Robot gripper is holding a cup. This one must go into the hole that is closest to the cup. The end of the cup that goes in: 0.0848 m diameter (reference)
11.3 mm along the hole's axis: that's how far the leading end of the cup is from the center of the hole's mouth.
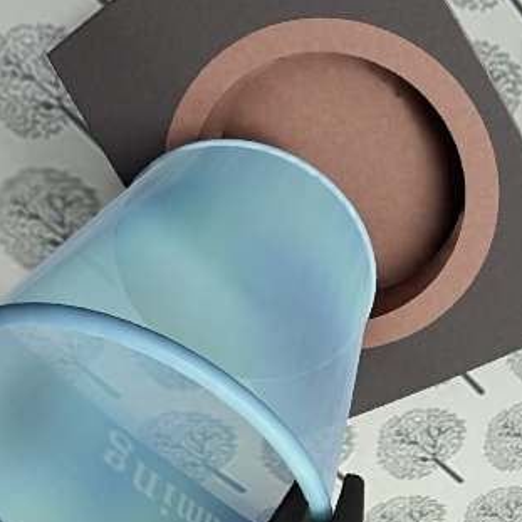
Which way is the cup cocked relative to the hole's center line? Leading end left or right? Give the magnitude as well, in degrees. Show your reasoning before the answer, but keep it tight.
Leading end at (239, 268)
50 mm back along its center line: (184, 363)
If it were straight, that would be at (173, 342)
The difference has a component of 9.8 px right
At about 3.74 px/mm, that's 9.8 / 3.74 = 2.6 mm
Its back end leans asin(2.6 / 50) = 3° that way, so its leading end points left
=> Left, 3°

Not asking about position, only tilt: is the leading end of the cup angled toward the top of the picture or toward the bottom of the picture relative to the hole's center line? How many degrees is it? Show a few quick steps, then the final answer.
Leading end at (239, 268)
50 mm back along its center line: (184, 363)
If it were straight, that would be at (173, 342)
The difference has a component of 20.7 px toward the bottom of the picture
At about 3.49 px/mm, that's 20.7 / 3.49 = 5.9 mm
Its back end leans asin(5.9 / 50) = 7° that way, so its leading end points toward the top of the picture
=> Up, 7°

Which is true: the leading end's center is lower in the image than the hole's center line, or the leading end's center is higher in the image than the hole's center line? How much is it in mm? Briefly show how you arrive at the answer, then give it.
Leading end at (239, 268), hole at (322, 194)
Gap along the axis ≈ 11.3 mm
Pushed straight in, it lands at (251, 255)
Its miss has a component of 67.9 px toward the bottom of the picture
Scale that way ≈ 3.0 px/mm
Offset = 67.9 / 3.0 = 22.6 mm
=> Lower, 22.6 mm
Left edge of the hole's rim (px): (190, 183)
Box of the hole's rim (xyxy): [191, 51, 465, 323]
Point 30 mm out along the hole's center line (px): (297, 225)
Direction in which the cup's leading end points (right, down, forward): [0.24, -0.40, 0.88]
